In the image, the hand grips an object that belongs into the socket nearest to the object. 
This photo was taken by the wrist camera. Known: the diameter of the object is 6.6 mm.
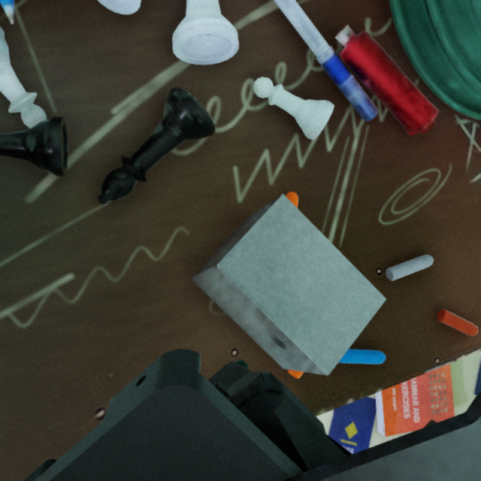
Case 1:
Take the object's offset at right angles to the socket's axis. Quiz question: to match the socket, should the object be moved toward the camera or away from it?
Away from it
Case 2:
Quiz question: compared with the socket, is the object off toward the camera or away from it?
Toward it
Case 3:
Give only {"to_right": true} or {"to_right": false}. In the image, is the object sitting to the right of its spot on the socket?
{"to_right": false}
